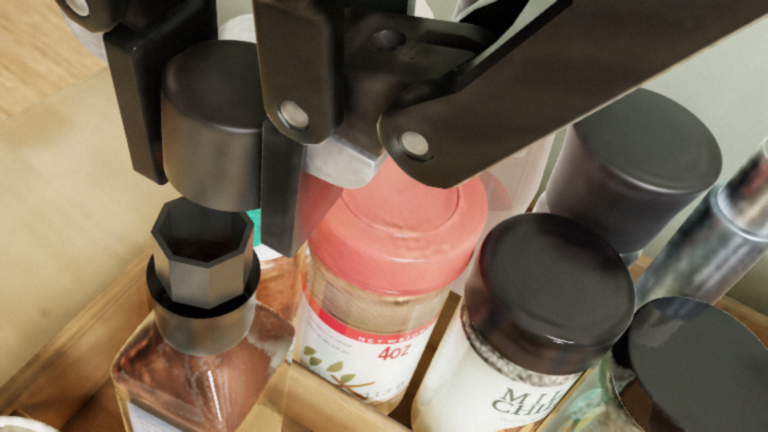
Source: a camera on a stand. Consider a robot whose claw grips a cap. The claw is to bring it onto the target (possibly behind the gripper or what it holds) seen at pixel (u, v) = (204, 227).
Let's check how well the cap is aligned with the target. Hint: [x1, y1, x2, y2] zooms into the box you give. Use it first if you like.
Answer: [80, 10, 390, 320]
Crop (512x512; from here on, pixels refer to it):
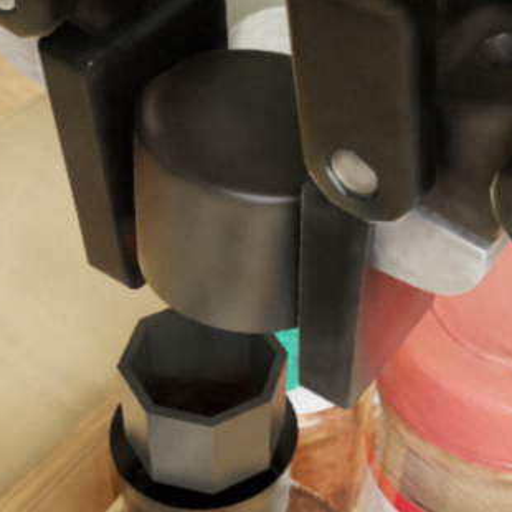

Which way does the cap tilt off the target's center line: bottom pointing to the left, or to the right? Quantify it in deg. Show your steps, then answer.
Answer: Bottom at x=251, y=254
20 mm back along its center line: x=264, y=117
If it were straight, that would be at x=252, y=124
The difference has a component of 11.7 px to the right
At about 9.61 px/mm, that's 11.7 / 9.61 = 1.2 mm
Its back end leans asin(1.2 / 20) = 3° that way, so its bottom points to the left
Answer: left, 3°

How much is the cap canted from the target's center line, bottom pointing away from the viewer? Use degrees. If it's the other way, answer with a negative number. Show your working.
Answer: Bottom at x=251, y=254
20 mm back along its center line: x=264, y=117
If it were straight, that would be at x=252, y=124
The difference has a component of 7.9 px away from the viewer
At about 6.13 px/mm, that's 7.9 / 6.13 = 1.3 mm
Its back end leans asin(1.3 / 20) = 4° that way, so its bottom points toward the viewer
Answer: -4

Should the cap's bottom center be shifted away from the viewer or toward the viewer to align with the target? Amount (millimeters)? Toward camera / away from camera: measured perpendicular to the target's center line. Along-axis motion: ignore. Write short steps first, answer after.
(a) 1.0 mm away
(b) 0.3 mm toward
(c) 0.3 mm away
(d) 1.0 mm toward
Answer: Bottom at x=251, y=254, target at x=205, y=359
Gap along the axis ≈ 18.9 mm
Pushed straight on, it lands at x=250, y=353
Its miss has a component of 5.8 px away from the viewer
Scale that way ≈ 5.95 px/mm
Offset = 5.8 / 5.95 = 1.0 mm
Answer: d

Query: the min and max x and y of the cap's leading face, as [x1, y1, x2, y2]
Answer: [137, 184, 359, 333]
